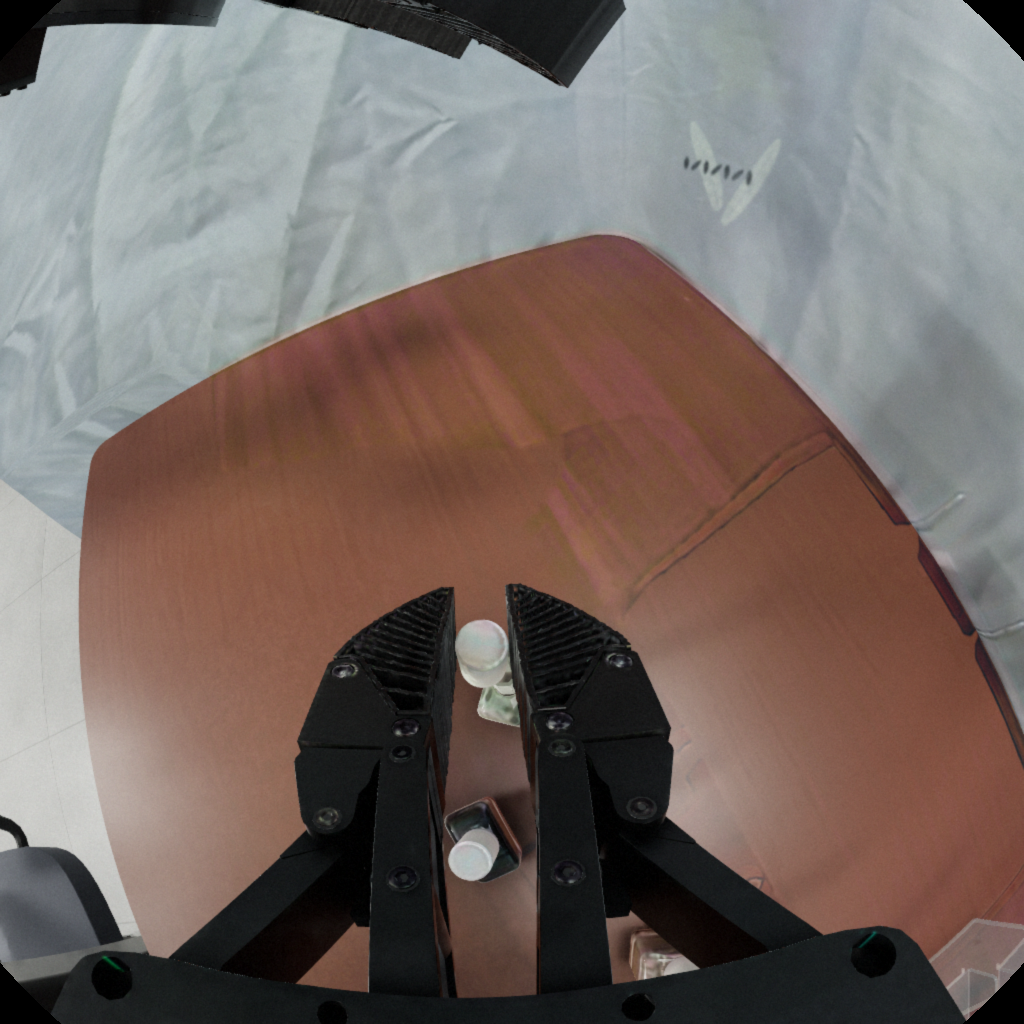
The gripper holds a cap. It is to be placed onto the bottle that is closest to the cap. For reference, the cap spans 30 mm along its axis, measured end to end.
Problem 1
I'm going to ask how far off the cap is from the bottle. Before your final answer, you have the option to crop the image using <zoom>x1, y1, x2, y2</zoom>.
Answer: <zoom>440, 620, 540, 720</zoom>
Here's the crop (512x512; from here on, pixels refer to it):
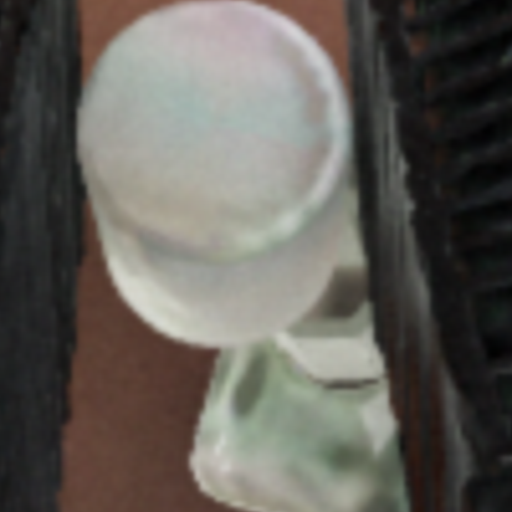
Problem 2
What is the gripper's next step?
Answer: Swing the cap's top 6 degrees left, pivoting on its bottom. Move the cap 6 mm right. Then slide it straight on.
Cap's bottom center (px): [221, 232]
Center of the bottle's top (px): [323, 263]
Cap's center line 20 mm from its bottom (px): [216, 164]
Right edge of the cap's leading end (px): [339, 234]
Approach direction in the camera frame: [0.05, 0.48, 0.87]
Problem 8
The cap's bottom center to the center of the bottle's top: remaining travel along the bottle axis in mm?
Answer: Can't tell exactly from nearly end-on: probably 9 to 28 mm. A side view would help.
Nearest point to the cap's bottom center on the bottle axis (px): [308, 230]
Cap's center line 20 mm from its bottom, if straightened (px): [184, 174]
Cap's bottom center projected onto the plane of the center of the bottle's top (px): [242, 265]
